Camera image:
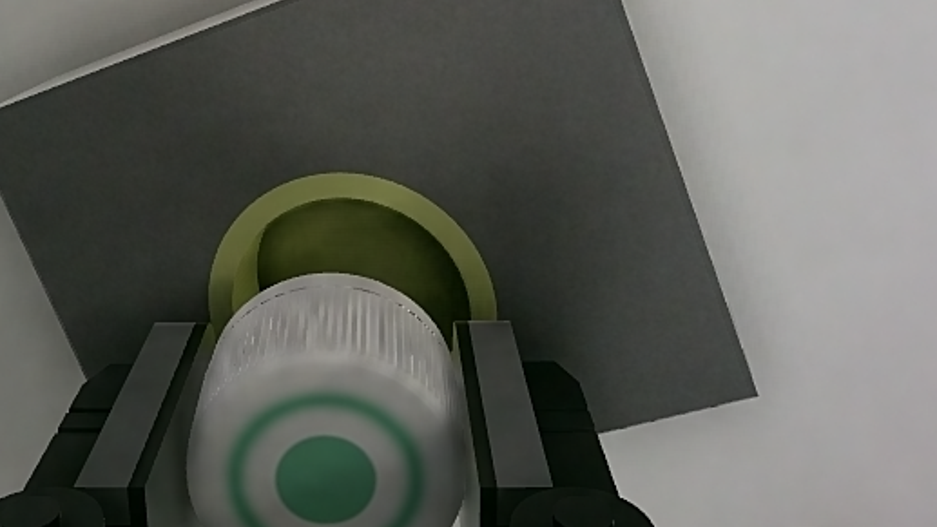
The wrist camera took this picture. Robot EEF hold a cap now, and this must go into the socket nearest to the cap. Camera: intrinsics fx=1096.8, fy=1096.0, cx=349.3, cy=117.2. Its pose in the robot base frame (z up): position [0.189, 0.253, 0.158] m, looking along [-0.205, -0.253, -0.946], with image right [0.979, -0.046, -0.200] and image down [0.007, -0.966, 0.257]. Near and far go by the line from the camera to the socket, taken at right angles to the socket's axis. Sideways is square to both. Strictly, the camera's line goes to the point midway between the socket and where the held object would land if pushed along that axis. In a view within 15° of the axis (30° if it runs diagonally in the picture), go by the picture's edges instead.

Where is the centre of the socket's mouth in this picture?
(349,313)
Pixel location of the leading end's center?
(331,384)
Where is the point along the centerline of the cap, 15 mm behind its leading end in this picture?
(327,455)
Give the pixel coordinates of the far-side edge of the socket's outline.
(305,409)
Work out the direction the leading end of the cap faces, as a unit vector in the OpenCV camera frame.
[0.02, -0.29, 0.96]
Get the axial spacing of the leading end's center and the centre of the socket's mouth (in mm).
13 mm
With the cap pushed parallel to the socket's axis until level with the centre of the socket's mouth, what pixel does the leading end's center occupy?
(352,338)
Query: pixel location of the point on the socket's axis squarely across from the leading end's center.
(328,357)
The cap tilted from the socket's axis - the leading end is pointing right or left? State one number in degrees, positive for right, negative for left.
-10
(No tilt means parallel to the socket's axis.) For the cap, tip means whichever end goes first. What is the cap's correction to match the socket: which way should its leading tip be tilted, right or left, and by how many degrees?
Right, 10 degrees
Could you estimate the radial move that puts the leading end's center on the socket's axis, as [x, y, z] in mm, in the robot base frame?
[-0.2, 3.6, 0.0]
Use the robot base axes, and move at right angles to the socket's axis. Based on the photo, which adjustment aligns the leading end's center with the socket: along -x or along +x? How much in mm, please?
0 mm
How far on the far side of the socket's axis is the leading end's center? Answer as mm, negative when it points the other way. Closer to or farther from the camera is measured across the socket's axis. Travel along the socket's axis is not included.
3
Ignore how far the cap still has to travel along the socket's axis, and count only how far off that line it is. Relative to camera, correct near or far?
Near
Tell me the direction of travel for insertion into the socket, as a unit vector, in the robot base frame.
[0.00, 0.00, -1.00]
